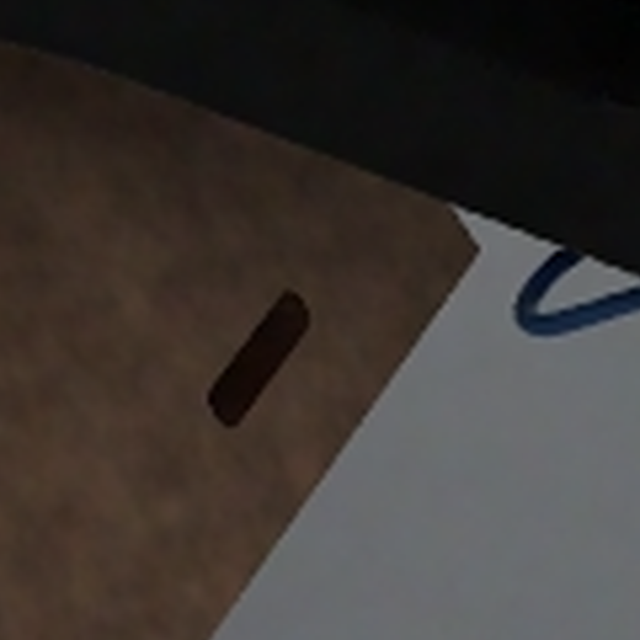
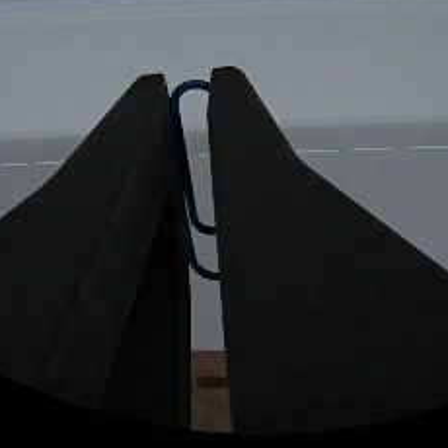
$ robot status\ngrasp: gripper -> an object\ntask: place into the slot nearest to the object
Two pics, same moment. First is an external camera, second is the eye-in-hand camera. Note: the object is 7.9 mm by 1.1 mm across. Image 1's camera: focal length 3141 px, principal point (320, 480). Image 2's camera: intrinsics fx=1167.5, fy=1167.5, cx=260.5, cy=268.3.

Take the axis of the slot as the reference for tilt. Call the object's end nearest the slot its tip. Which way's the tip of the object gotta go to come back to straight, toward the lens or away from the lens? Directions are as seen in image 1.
Away

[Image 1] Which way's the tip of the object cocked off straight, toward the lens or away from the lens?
Toward

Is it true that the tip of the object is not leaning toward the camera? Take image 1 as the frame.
No

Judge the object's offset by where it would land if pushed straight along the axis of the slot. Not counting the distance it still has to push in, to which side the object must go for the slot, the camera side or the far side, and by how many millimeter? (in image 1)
To the camera side, 0.6 mm.

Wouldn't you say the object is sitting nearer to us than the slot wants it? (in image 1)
No

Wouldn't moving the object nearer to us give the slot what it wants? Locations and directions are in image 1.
Yes

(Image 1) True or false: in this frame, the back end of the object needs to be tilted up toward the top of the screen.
False

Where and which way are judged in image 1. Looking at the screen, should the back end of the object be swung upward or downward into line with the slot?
downward
